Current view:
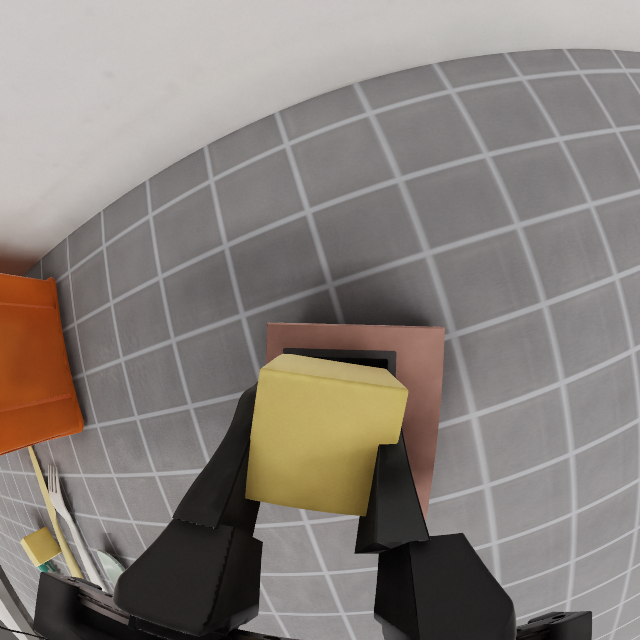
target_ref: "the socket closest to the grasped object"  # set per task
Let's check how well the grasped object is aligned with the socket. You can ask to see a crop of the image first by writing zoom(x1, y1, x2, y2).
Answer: zoom(190, 280, 400, 490)
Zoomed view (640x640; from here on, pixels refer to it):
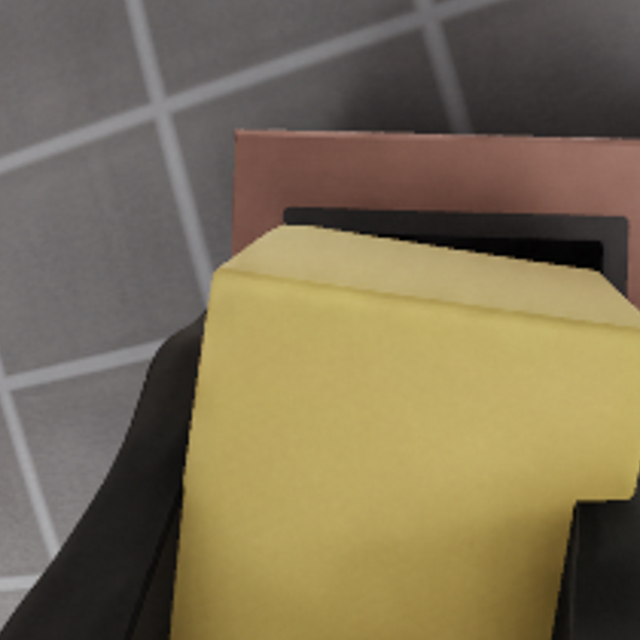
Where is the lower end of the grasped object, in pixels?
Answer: (413, 401)
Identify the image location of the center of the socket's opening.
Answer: (444, 385)
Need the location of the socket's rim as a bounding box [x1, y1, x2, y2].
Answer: [300, 227, 605, 538]
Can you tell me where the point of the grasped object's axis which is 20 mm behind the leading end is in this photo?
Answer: (407, 459)
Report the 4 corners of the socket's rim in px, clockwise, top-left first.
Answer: (303, 227), (605, 241), (587, 538), (300, 508)
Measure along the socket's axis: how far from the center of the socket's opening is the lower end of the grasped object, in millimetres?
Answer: 9 mm
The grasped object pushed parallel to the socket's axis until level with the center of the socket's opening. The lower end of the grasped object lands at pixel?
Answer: (431, 382)
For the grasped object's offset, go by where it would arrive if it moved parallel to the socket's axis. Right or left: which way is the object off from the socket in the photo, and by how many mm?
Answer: Left, 2 mm
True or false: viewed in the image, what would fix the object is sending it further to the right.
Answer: True
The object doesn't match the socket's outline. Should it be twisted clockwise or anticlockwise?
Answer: anticlockwise
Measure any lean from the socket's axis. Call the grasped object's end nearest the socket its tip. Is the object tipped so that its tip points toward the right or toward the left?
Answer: Its tip points toward the left.
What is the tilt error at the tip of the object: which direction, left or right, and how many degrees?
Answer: Left, 12°
